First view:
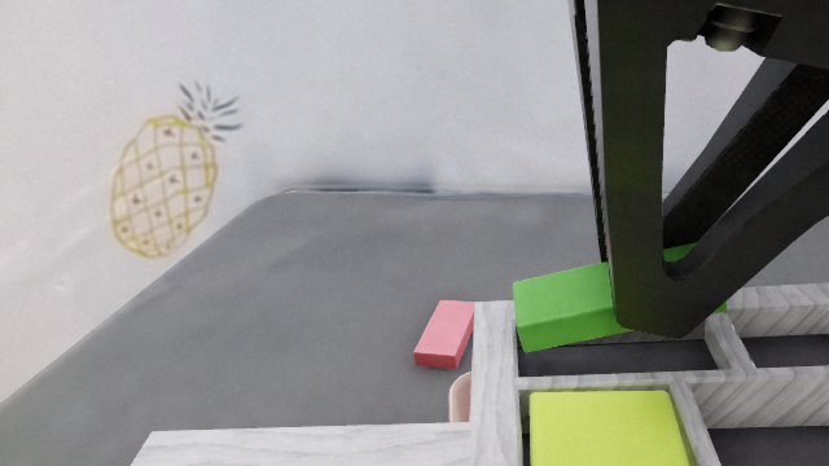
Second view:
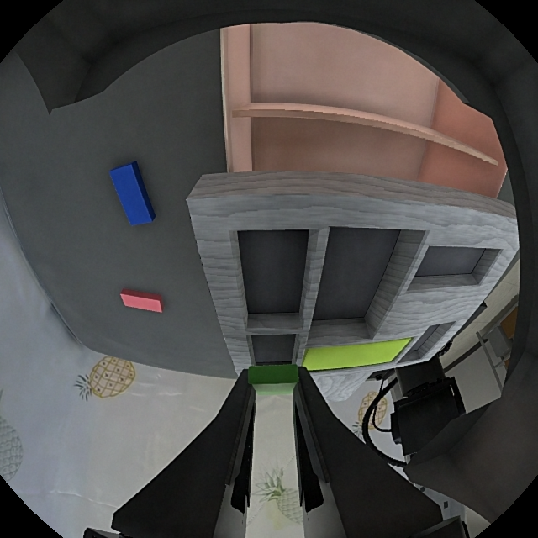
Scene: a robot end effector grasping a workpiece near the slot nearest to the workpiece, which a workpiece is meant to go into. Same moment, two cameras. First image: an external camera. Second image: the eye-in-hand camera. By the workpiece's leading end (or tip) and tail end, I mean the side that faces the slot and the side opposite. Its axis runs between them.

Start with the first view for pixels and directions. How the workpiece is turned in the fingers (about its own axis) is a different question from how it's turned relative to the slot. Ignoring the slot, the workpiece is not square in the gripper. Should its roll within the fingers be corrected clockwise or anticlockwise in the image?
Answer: Clockwise
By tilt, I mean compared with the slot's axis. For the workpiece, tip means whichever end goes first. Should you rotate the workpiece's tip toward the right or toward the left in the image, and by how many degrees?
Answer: Toward the left, 10.0°
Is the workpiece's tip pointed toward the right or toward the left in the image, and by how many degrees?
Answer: Toward the right, 10.0°
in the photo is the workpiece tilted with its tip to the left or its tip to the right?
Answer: right
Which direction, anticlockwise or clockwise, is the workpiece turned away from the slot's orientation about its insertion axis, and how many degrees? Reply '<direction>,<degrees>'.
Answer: anticlockwise,1.7
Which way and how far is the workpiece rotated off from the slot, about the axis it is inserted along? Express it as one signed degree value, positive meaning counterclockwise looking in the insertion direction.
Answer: +1.7°
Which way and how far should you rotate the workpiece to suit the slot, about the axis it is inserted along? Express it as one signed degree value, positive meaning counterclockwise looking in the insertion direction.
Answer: -1.7°
